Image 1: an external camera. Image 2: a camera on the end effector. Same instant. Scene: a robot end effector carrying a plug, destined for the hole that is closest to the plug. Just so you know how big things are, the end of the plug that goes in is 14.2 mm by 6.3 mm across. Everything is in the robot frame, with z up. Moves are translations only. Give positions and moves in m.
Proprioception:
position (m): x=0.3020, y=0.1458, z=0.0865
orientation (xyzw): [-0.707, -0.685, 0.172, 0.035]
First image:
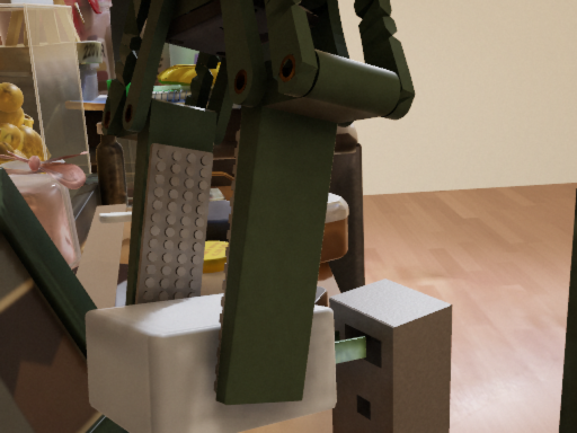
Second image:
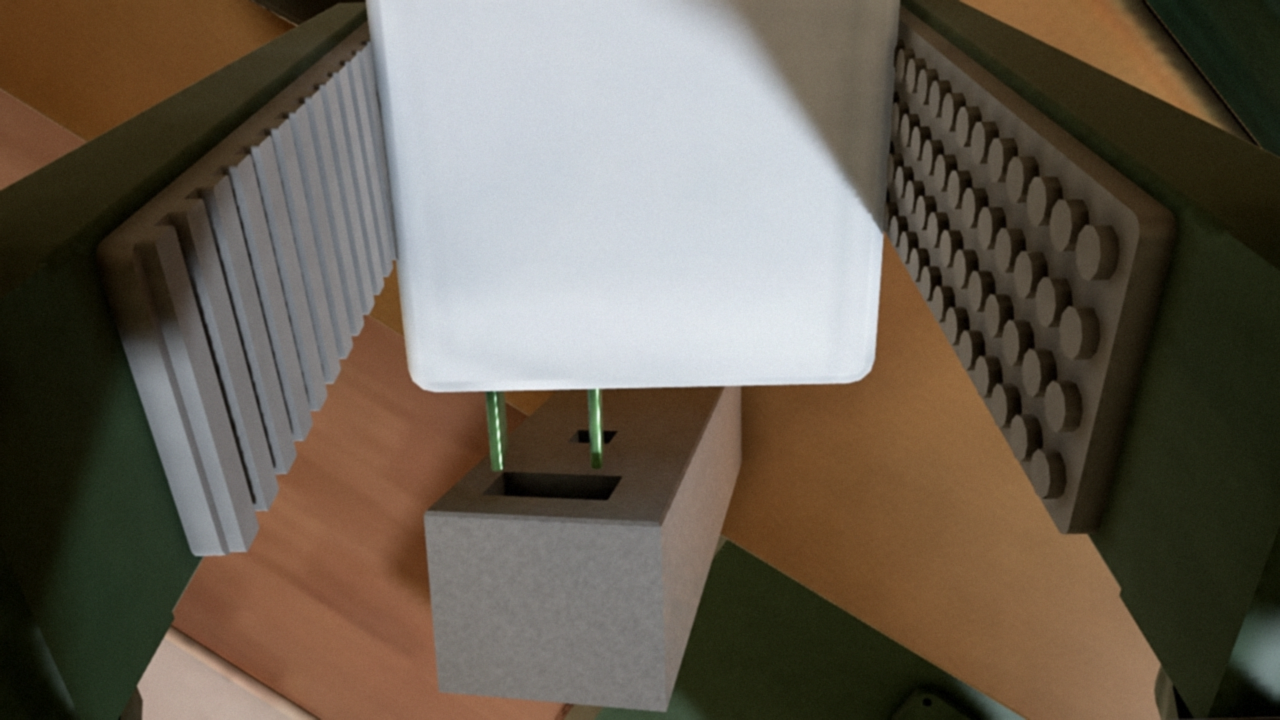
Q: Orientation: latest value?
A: [-0.707, -0.685, 0.172, 0.035]
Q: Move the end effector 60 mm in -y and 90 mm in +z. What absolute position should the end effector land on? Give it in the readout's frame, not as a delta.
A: x=0.3020, y=0.0858, z=0.1765
